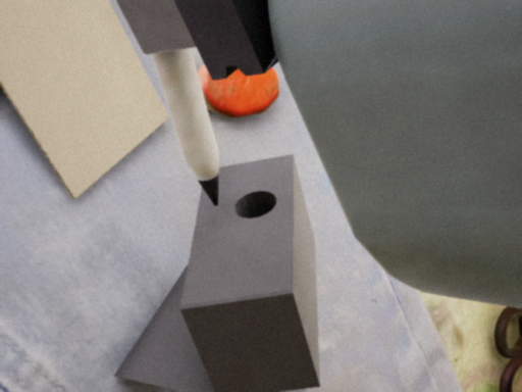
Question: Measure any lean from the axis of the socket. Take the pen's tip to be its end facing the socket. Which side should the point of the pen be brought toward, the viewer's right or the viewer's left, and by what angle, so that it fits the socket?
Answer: The viewer's right, 2°
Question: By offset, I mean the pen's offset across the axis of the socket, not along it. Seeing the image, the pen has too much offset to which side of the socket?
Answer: The left
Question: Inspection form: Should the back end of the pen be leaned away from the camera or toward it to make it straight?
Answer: The back end should be leaned 3° away from the camera.
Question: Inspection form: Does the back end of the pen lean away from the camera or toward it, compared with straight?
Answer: The back end leans 3° toward the camera.
